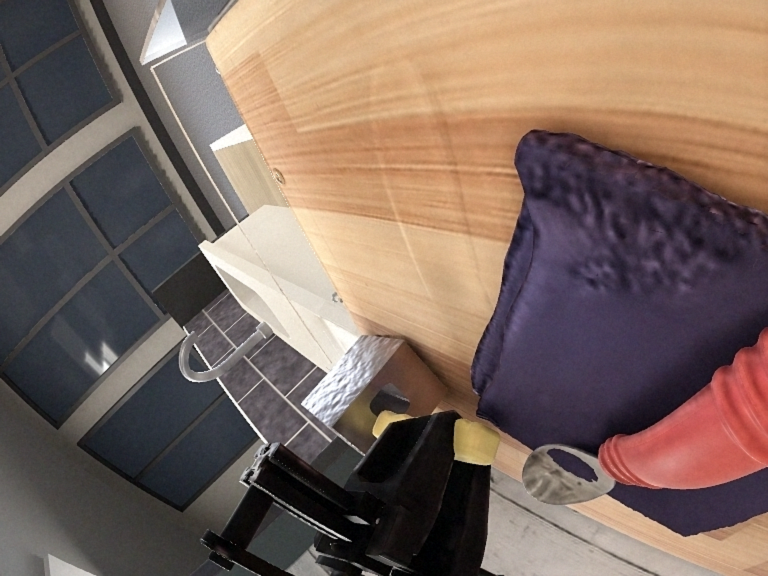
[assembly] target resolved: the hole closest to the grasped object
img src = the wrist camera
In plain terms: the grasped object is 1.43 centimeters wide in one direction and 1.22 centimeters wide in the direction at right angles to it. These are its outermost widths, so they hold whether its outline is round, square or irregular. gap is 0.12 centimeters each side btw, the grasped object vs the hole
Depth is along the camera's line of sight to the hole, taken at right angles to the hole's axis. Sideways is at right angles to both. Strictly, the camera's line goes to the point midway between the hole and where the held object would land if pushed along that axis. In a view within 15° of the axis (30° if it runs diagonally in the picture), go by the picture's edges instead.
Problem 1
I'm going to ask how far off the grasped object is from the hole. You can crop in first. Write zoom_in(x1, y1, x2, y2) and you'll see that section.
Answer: zoom_in(340, 350, 500, 510)
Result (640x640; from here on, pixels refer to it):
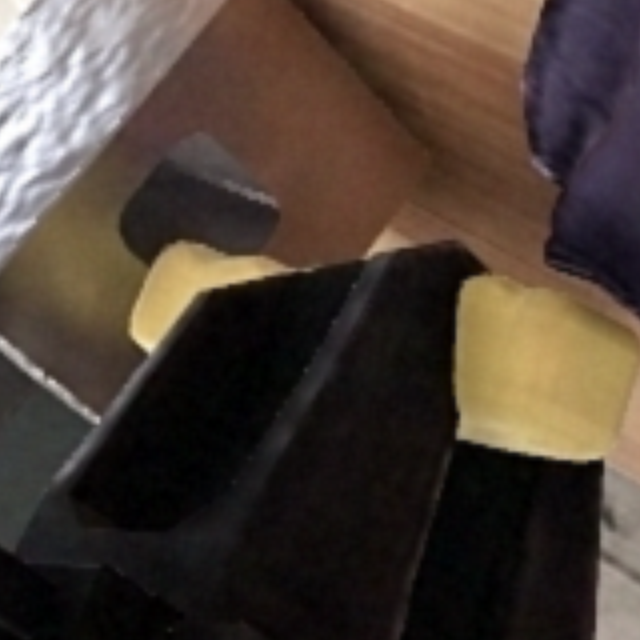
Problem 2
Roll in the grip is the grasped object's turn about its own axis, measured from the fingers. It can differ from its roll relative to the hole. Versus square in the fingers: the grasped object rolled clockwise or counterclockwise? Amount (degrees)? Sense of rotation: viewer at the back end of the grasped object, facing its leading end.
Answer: 14 deg counterclockwise
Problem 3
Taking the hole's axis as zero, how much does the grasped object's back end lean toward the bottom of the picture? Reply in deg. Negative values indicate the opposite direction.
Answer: -9
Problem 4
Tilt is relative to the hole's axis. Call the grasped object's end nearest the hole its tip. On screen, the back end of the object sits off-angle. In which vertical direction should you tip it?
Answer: Down
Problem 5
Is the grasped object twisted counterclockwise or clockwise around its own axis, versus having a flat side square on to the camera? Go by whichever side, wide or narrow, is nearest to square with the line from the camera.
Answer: Clockwise
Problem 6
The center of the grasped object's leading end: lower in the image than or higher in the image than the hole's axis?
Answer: Lower
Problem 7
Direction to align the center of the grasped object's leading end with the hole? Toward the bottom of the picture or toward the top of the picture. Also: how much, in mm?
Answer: 9 mm up
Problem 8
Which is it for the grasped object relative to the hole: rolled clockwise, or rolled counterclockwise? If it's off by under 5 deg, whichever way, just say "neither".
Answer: Counterclockwise
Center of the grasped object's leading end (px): (187, 308)
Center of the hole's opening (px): (200, 221)
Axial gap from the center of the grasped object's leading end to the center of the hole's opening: 3 mm
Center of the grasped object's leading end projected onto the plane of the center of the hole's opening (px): (171, 300)
